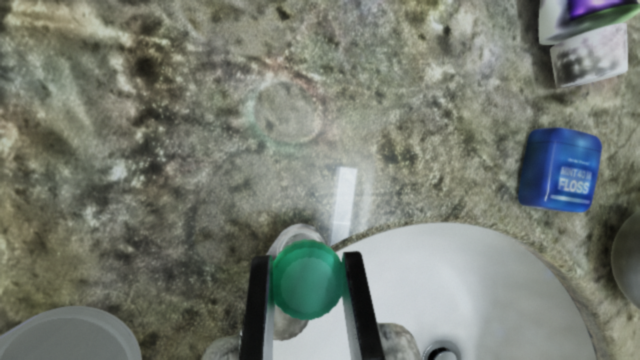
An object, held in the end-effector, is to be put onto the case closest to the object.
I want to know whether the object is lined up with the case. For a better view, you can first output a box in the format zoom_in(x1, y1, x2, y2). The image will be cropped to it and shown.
zoom_in(260, 180, 390, 310)
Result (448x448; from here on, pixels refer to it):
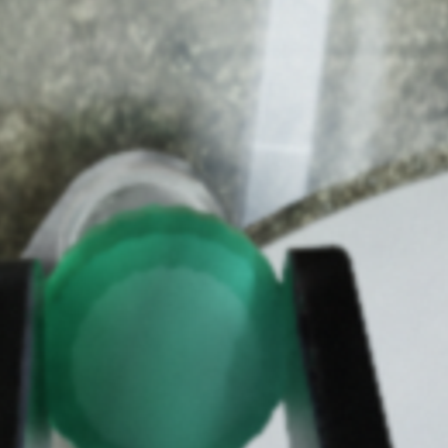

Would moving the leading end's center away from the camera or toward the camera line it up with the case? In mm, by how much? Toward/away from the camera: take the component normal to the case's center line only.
toward, 0.2 mm

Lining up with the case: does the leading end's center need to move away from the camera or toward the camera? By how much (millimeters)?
toward, 0.2 mm

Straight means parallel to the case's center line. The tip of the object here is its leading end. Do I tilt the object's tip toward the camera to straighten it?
Yes.

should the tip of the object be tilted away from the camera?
no

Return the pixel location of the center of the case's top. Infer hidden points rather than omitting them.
[145, 258]

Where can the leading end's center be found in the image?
[162, 330]

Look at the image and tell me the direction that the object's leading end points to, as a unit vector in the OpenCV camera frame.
[-0.10, 0.02, 0.99]

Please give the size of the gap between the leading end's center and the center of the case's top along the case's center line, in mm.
26.1 mm

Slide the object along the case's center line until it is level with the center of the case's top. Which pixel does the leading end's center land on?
[145, 259]

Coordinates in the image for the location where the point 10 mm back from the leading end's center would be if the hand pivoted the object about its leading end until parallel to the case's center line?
[171, 366]
